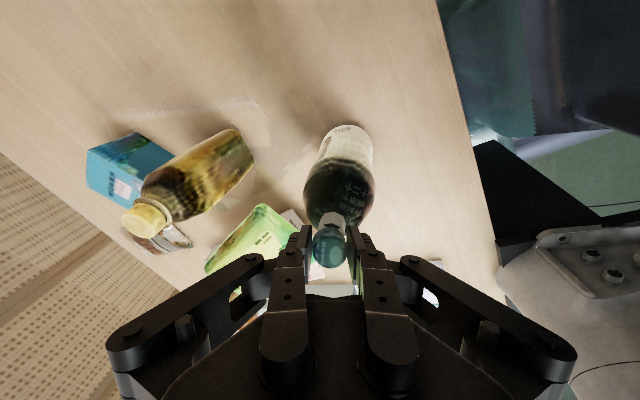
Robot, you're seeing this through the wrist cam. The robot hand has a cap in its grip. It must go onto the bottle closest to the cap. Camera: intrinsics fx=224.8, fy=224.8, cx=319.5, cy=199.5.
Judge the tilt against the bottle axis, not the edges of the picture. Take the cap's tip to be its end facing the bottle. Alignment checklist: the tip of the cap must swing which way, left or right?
right
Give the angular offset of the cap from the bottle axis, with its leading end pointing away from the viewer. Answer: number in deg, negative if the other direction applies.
+22
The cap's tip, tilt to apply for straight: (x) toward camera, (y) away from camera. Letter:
x
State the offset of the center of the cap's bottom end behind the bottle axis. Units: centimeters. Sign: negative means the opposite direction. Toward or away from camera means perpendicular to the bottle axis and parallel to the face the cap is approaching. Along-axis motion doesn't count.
+0.2
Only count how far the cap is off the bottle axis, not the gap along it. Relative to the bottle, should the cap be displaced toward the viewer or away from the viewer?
Toward the viewer
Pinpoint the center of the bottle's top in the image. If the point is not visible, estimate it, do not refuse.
(331, 231)
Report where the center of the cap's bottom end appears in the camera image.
(329, 243)
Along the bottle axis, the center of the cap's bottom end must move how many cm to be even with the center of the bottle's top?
1.0 cm
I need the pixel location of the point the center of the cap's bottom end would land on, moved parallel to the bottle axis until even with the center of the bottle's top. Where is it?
(330, 233)
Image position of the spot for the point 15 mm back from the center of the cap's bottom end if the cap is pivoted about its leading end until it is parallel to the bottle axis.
(326, 259)
